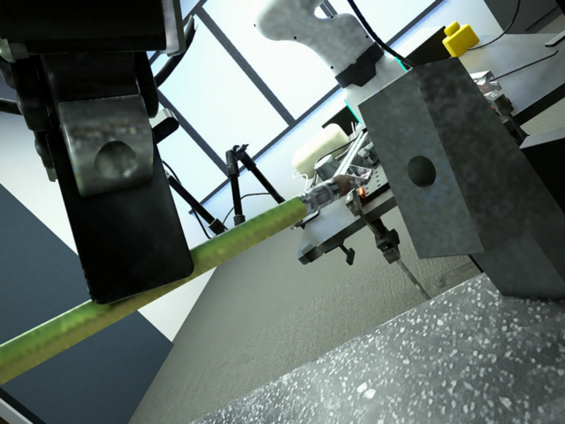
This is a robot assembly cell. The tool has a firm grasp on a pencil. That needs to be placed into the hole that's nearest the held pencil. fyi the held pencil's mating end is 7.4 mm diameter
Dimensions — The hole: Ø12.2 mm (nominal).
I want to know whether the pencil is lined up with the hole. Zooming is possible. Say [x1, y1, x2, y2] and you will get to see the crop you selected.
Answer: [190, 0, 450, 260]
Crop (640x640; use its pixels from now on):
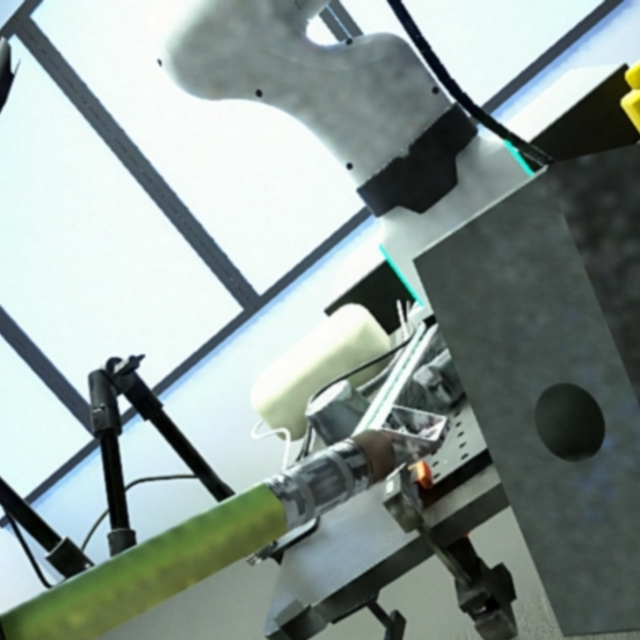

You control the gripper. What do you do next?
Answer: Swing the pencil's rear end 4° toward the top of the picture, pivoting on its leading end. Shift the pencil 0.0068 m toward the bottom of the picture. Then push it straight in.

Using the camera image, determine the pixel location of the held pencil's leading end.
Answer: [379, 451]

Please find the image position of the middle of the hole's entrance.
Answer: [568, 422]

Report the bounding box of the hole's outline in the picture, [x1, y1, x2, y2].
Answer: [534, 383, 604, 461]

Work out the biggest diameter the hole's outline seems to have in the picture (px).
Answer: 82

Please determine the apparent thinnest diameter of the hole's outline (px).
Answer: 67

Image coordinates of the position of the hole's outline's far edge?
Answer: [538, 434]

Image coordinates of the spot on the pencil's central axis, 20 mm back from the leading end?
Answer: [264, 512]

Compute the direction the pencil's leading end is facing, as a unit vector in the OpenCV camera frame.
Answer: [0.78, -0.40, 0.48]

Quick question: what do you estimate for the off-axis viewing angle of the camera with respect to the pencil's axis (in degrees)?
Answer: 51

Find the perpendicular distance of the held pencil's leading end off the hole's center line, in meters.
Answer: 0.0068
